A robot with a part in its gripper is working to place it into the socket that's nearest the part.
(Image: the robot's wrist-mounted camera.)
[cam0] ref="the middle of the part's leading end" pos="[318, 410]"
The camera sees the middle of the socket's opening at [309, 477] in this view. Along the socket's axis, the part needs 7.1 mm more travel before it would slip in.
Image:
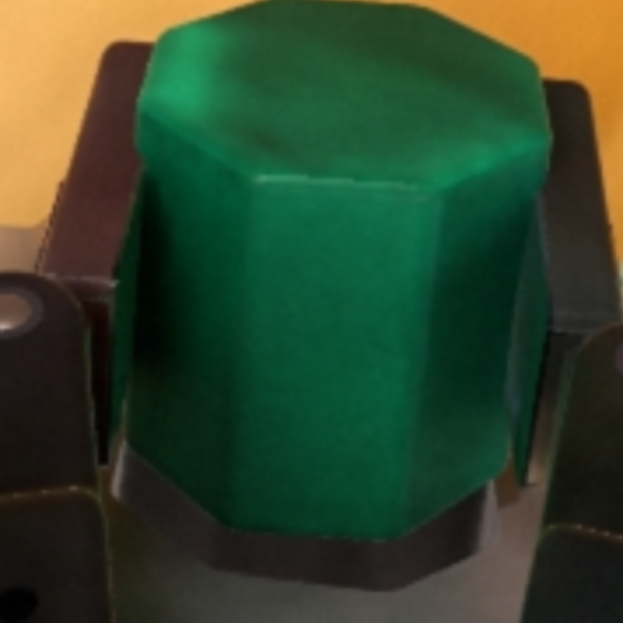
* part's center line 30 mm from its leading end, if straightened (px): [362, 127]
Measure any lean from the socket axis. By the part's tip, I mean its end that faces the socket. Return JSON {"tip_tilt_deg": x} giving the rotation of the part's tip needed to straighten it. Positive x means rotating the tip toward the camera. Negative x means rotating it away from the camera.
{"tip_tilt_deg": 12}
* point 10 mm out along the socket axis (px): [323, 385]
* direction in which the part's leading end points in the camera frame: [-0.09, 0.94, 0.34]
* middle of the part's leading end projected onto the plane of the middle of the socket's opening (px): [308, 476]
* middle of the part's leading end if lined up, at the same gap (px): [319, 411]
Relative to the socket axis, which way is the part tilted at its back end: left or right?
left
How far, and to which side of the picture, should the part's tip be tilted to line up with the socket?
3° to the left
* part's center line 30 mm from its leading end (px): [341, 149]
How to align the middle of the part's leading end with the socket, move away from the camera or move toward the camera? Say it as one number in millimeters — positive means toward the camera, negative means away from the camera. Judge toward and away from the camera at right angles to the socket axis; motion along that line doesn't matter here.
0.2
